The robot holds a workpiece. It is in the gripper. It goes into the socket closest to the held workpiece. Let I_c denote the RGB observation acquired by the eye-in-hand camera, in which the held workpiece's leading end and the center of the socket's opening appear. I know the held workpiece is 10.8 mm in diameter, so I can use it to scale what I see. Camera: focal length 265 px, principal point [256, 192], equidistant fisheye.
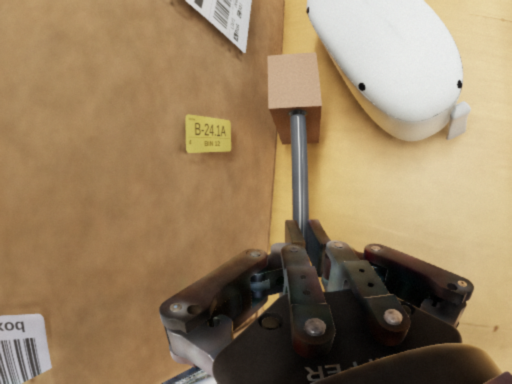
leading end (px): [297, 116]
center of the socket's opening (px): [297, 113]
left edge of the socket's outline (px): [289, 113]
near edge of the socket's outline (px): [297, 110]
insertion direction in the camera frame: [0.00, -0.99, 0.12]
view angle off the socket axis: 66.3 degrees
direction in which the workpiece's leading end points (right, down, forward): [-0.01, -1.00, 0.09]
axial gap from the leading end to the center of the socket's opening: 2 mm
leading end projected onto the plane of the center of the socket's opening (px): [297, 113]
